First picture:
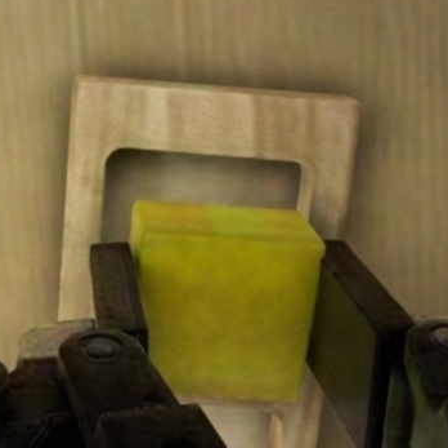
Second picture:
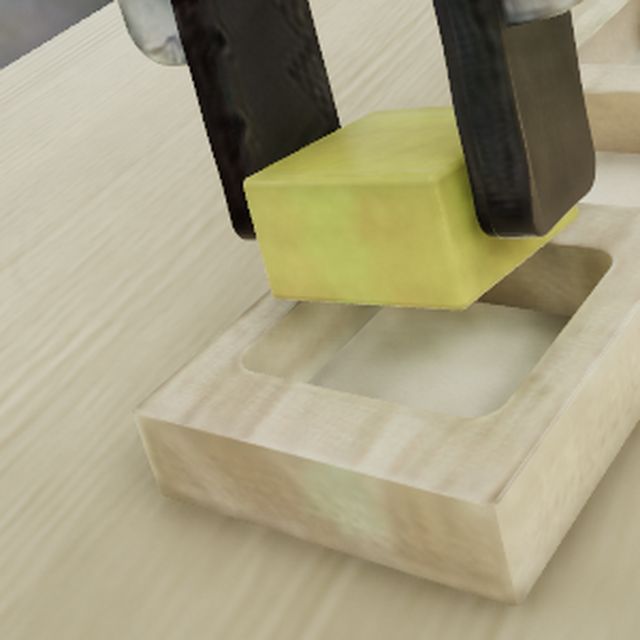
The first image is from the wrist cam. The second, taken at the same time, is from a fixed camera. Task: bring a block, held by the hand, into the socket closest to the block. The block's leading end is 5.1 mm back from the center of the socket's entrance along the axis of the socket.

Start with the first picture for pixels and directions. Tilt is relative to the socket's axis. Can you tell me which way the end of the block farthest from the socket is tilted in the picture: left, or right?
Right

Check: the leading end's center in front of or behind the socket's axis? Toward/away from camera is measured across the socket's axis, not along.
behind

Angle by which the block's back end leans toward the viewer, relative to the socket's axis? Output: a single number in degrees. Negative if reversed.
-9

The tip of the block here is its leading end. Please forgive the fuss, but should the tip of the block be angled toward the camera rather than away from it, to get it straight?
No

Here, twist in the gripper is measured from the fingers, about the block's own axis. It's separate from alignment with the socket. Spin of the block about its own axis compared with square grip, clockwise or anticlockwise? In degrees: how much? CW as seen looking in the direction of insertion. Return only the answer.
5° clockwise
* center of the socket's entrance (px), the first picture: [199, 252]
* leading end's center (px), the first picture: [206, 279]
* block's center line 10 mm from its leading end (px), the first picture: [216, 302]
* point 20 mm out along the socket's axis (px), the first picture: [209, 282]
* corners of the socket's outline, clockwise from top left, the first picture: [106, 145], [316, 163], [291, 356], [89, 337]
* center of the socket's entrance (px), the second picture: [428, 308]
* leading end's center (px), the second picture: [427, 259]
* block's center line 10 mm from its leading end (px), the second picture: [411, 190]
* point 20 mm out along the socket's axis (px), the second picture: [396, 175]
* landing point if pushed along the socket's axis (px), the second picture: [435, 292]
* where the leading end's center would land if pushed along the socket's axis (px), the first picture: [204, 272]
